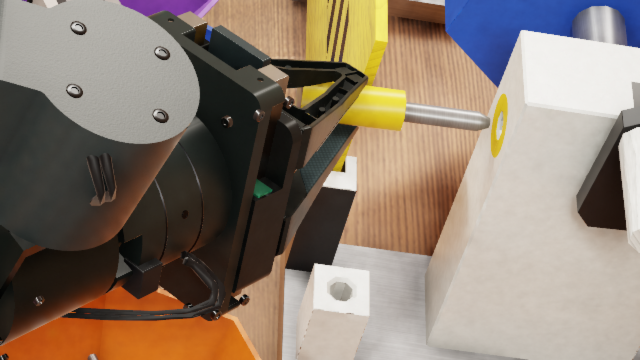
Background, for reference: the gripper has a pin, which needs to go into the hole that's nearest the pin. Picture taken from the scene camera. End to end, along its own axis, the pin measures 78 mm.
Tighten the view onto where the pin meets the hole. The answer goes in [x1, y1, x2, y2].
[420, 70, 530, 180]
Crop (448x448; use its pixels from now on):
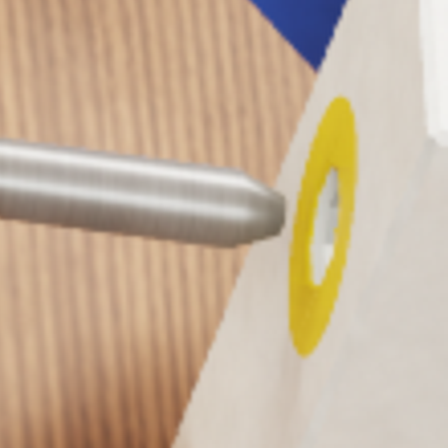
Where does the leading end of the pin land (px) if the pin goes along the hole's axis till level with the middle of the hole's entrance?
(318, 221)
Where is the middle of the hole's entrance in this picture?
(322, 226)
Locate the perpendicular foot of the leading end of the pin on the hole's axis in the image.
(286, 220)
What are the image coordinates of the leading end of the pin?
(282, 215)
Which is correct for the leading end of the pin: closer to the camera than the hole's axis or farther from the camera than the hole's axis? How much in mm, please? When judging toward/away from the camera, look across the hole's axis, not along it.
Farther, 2.1 mm
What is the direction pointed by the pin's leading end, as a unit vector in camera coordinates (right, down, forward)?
[0.98, 0.12, 0.17]
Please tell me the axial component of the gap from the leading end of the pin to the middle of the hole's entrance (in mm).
3.7 mm
